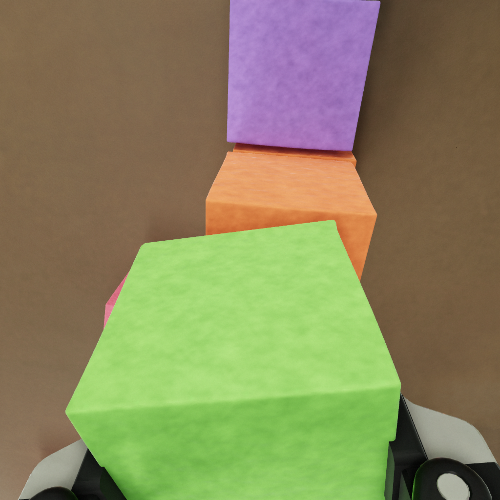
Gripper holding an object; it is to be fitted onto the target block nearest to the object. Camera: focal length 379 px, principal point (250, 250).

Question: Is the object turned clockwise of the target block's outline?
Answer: No.
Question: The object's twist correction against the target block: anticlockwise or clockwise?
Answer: The twist correction is clockwise.
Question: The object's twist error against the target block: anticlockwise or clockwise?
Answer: The twist error is anticlockwise.
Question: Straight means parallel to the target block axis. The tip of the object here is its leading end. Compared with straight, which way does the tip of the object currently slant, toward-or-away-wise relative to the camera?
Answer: Toward the camera
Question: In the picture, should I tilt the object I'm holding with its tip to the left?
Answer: No
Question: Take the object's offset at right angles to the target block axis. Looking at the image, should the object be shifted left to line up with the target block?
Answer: No
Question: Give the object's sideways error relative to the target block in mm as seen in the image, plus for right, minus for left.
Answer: -11.1 mm
